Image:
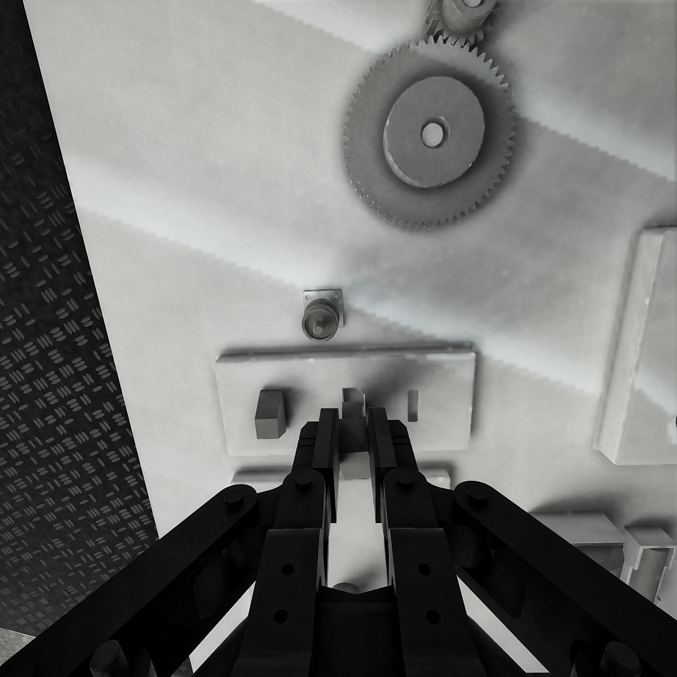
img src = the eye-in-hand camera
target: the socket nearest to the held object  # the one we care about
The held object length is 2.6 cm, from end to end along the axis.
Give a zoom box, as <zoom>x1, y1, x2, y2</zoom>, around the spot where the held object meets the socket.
<zoom>270, 330, 420, 480</zoom>
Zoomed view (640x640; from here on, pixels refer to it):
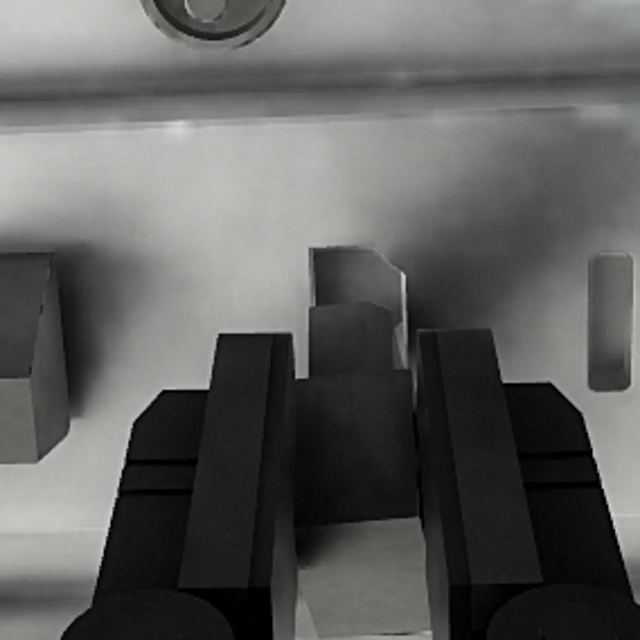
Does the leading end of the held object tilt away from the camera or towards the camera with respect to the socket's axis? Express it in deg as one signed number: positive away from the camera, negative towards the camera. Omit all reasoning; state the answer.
-25
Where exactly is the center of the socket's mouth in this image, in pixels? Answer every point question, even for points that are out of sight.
(359, 324)
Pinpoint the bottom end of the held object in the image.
(360, 351)
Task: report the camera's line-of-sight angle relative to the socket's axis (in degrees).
29
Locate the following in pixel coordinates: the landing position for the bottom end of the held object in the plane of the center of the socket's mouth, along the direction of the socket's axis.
(359, 322)
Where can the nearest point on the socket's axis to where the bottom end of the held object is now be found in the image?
(360, 353)
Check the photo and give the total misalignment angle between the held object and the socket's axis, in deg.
25
